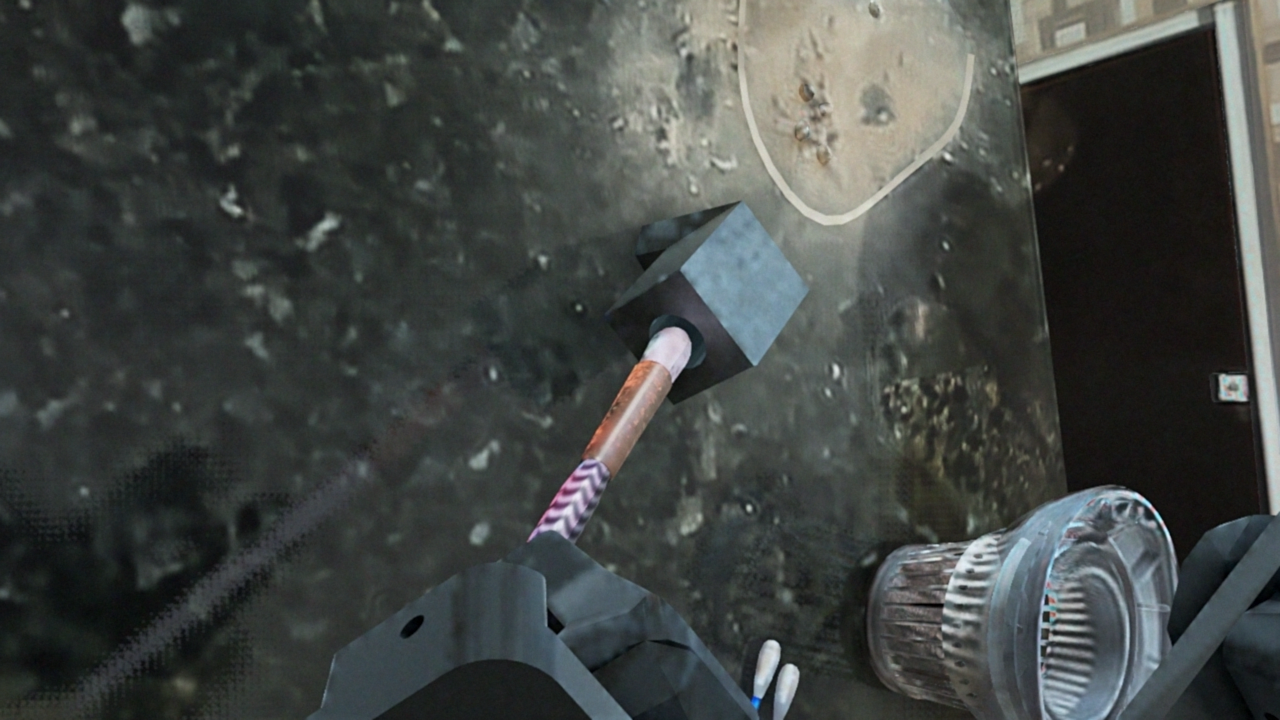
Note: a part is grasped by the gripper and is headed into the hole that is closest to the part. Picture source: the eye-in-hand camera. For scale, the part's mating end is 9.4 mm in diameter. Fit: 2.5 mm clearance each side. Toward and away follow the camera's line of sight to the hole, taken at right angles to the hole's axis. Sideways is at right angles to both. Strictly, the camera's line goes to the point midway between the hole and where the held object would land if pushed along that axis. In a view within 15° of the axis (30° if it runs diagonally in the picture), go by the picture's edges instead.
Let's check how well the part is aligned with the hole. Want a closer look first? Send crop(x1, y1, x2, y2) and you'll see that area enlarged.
crop(600, 250, 780, 430)
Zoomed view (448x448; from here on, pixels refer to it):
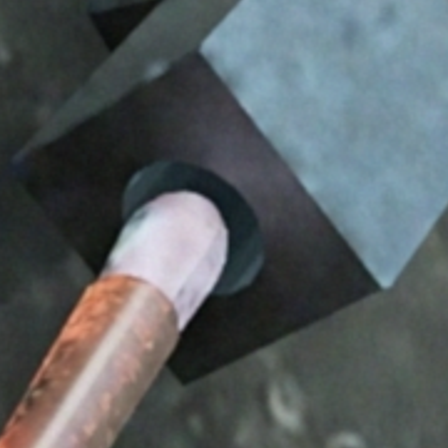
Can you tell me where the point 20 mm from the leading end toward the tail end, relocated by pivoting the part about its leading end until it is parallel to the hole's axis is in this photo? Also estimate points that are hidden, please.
(99, 327)
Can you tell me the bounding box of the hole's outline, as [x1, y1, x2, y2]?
[122, 160, 264, 294]
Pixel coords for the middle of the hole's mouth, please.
(192, 228)
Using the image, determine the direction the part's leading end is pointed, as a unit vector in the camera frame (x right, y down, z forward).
[0.39, -0.60, 0.70]
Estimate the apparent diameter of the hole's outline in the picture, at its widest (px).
158 px
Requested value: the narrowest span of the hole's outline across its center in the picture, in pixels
116 px
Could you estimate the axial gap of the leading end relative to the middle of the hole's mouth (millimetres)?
1 mm
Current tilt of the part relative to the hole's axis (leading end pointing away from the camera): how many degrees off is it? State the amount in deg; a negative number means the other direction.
-1
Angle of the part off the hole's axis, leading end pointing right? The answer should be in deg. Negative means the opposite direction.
-6
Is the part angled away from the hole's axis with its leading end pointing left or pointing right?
Left
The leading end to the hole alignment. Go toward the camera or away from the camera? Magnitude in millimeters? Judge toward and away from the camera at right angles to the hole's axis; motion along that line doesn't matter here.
Away, 3 mm
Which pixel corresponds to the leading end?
(197, 209)
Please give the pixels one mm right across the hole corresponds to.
10.7
